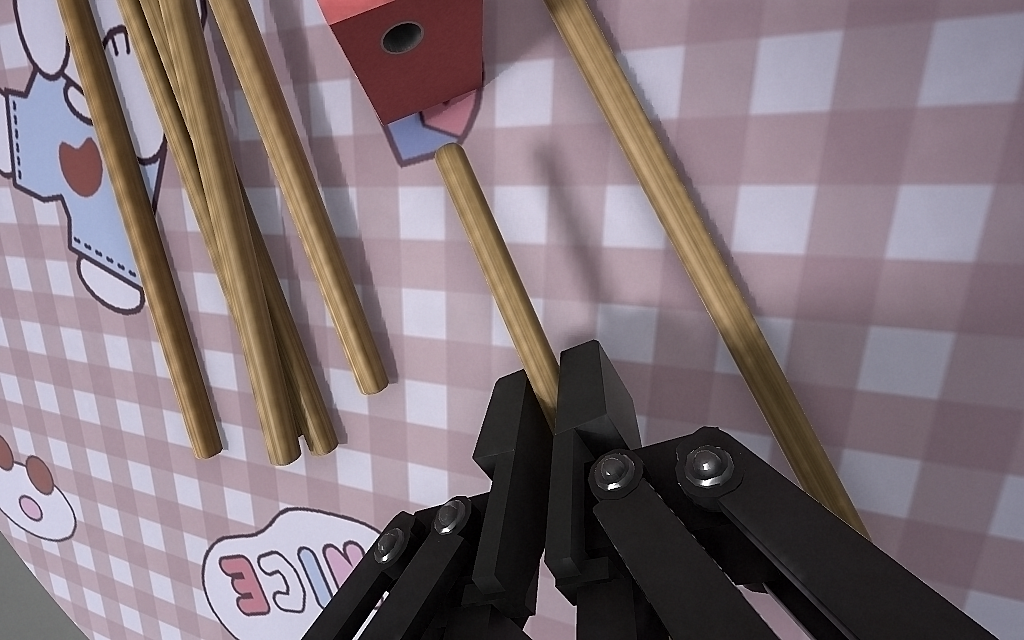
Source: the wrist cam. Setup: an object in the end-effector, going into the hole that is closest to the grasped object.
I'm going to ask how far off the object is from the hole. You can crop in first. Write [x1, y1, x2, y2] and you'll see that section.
[240, 0, 580, 340]
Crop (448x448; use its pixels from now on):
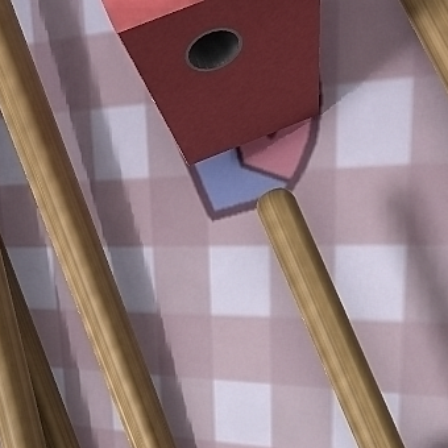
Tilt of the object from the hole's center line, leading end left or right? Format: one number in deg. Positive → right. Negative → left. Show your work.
Leading end at (271, 195)
30 mm back along its center line: (366, 412)
If it were straight, that would be at (364, 412)
The difference has a component of 1.6 px right
At about 7.67 px/mm, that's 1.6 / 7.67 = 0.2 mm
Its rear end leans asin(0.2 / 30) = 0° that way
Answer: 0
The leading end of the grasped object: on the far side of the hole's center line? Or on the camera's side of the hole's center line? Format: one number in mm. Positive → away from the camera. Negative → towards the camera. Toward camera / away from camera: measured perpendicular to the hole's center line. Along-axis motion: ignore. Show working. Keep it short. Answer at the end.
Leading end at (271, 195), hole at (214, 50)
Gap along the axis ≈ 16.8 mm
Pushed straight in, it lands at (217, 67)
Its miss has a component of 17.2 px away from the camera
Scale that way ≈ 5.17 px/mm
Offset = 17.2 / 5.17 = 3.3 mm
Answer: 3.3
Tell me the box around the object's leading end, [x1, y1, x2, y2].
[253, 184, 290, 205]
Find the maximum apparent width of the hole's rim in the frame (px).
54 px
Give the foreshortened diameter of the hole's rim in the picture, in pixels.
35 px
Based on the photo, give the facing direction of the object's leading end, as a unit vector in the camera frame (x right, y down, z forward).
[-0.40, -0.91, -0.08]
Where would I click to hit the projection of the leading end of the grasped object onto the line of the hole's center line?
(271, 184)
